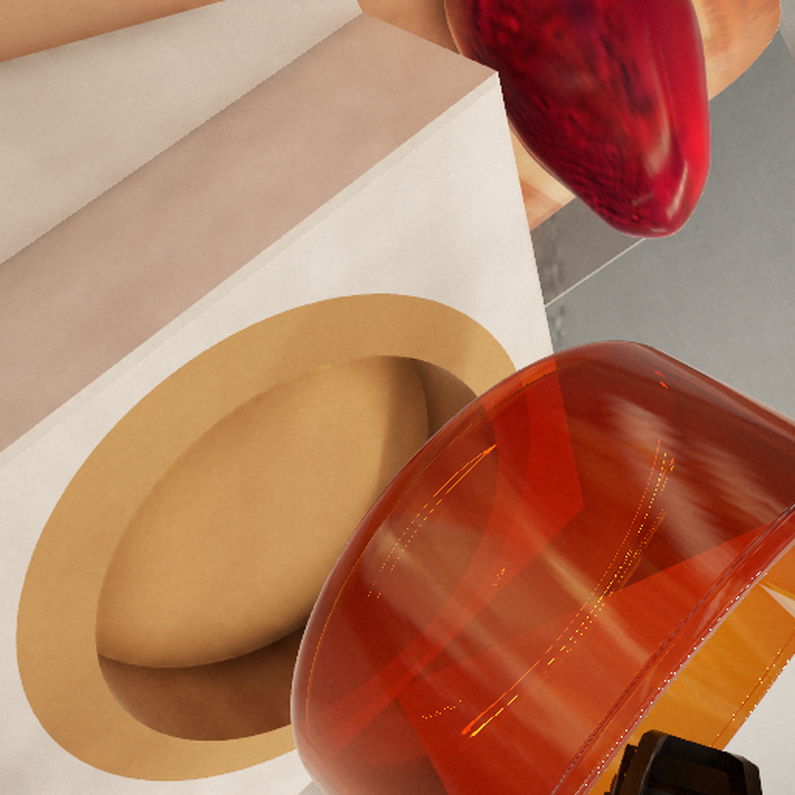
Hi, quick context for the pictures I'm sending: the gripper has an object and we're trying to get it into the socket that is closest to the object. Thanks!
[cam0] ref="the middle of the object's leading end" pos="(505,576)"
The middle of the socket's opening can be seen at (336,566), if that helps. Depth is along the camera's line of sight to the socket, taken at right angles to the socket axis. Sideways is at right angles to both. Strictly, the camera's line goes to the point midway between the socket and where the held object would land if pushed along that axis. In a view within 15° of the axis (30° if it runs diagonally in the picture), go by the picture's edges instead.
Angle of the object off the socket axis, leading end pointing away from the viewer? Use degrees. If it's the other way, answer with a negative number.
0

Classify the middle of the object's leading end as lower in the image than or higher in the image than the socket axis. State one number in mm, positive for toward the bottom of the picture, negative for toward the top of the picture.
-17.2

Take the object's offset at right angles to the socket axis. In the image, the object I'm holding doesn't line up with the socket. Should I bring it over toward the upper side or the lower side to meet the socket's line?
lower

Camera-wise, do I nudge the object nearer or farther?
farther

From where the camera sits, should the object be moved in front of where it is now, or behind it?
behind

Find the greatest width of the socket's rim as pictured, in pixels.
472 px

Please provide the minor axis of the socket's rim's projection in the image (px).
295 px

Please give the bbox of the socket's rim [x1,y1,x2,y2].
[95, 355, 497, 741]

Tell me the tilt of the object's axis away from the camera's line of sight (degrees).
64 degrees

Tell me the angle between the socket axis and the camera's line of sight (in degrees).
53 degrees

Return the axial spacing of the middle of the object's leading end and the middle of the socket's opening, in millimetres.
33.2 mm

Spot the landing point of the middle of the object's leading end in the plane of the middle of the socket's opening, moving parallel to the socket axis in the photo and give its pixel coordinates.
(370,467)
